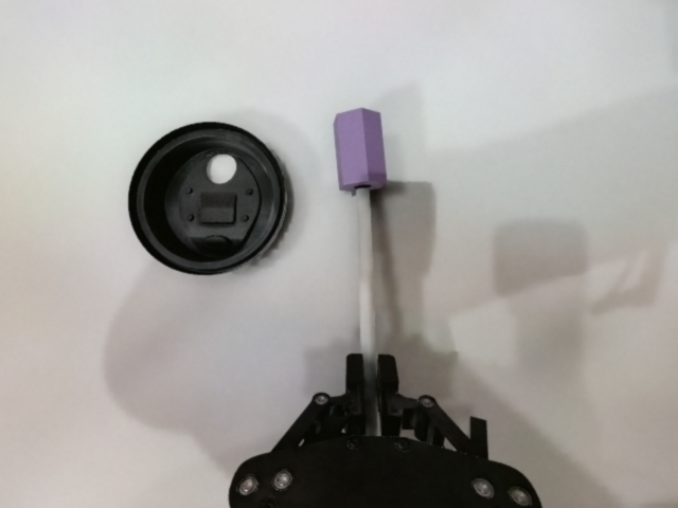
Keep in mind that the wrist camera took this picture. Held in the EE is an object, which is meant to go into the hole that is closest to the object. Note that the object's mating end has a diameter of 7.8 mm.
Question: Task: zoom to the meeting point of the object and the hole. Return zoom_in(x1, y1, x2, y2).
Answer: zoom_in(300, 150, 410, 260)
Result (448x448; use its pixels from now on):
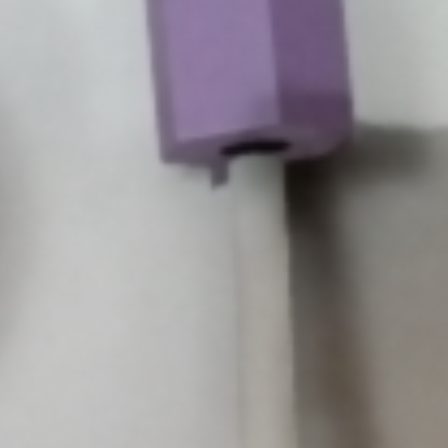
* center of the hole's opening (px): (255, 148)
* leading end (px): (256, 165)
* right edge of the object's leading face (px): (283, 164)
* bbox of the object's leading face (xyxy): [229, 153, 282, 178]
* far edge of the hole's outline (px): (255, 155)
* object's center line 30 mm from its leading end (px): (261, 367)
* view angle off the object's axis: 63°
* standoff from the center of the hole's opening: 1 mm
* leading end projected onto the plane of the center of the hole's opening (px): (255, 158)

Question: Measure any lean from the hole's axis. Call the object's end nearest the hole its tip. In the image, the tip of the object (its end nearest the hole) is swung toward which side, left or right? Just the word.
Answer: right

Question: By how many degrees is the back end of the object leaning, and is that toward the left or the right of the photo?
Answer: 4°, toward the left.

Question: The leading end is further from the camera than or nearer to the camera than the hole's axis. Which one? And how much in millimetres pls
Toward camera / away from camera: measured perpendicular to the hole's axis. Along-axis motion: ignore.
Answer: Hard to tell from this view: somewhere between 0 mm and 12 mm further. I'd look again from closer, or from another side.

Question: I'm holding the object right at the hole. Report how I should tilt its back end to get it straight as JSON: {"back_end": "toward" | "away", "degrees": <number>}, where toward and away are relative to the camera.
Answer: {"back_end": "away", "degrees": 16}
